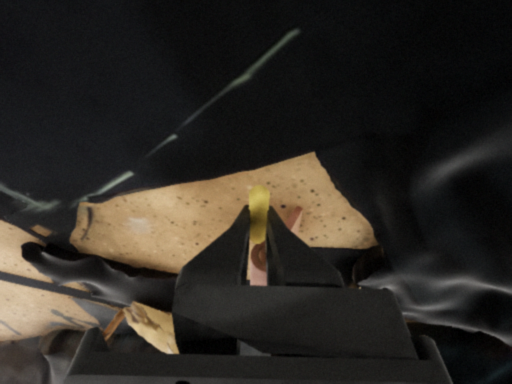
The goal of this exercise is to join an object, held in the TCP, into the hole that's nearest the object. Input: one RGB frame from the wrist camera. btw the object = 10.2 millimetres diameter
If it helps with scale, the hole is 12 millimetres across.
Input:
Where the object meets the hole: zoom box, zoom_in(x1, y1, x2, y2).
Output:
zoom_in(220, 190, 320, 290)
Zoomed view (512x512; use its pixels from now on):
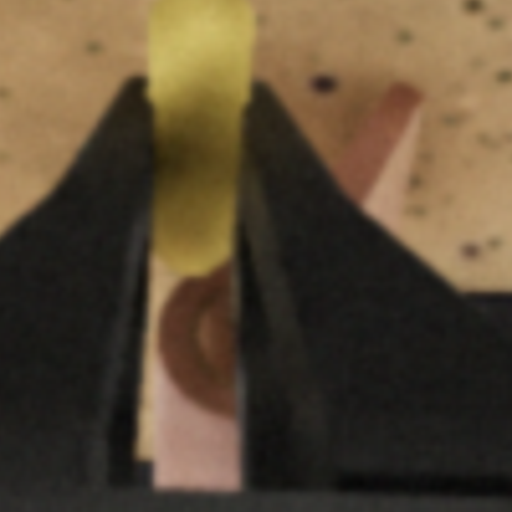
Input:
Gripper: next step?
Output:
Swing the object's back end 6° to the near side, pivoting on its leading end. Move the object 7.4 mm right and 4.5 mm to the near side. Then slide it straight in.
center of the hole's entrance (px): [252, 335]
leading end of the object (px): [191, 254]
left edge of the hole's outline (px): [198, 332]
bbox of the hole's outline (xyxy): [198, 289, 305, 383]
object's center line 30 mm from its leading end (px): [200, 64]
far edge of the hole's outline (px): [254, 289]
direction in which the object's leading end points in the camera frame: [-0.03, 0.73, 0.68]
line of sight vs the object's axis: 39°
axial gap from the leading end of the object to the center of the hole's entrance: 9.0 mm
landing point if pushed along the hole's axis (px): [189, 297]
